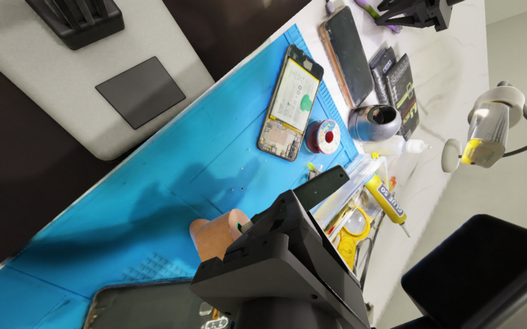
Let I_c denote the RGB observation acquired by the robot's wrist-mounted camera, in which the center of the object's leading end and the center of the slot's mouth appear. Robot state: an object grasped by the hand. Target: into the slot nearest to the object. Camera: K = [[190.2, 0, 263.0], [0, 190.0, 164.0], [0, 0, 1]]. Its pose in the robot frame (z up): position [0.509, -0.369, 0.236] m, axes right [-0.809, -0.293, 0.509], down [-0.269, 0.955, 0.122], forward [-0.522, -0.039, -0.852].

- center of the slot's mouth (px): [244, 232]
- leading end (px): [245, 236]
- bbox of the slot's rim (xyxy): [237, 222, 251, 243]
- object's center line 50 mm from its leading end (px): [284, 211]
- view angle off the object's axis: 63.3 degrees
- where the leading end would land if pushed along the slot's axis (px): [242, 237]
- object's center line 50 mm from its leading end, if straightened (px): [286, 215]

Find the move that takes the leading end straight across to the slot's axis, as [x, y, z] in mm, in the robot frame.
[-6.2, -2.3, -7.9]

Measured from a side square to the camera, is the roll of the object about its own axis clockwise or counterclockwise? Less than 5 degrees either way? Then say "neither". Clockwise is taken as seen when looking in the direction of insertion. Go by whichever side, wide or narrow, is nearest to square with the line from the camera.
counterclockwise

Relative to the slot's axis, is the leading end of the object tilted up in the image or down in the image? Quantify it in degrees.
down, 6.0 degrees

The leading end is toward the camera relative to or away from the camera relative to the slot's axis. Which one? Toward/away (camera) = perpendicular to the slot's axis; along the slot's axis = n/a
toward

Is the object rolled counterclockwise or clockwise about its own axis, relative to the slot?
clockwise

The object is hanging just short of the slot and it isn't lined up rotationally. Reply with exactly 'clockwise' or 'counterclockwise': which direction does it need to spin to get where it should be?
counterclockwise

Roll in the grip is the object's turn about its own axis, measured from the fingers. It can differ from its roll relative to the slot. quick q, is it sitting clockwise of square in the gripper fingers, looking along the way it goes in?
yes

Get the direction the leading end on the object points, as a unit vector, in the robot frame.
[0.39, 0.78, -0.50]

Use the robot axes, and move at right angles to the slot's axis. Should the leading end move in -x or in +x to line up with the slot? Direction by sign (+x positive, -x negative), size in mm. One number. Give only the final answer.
-6.2
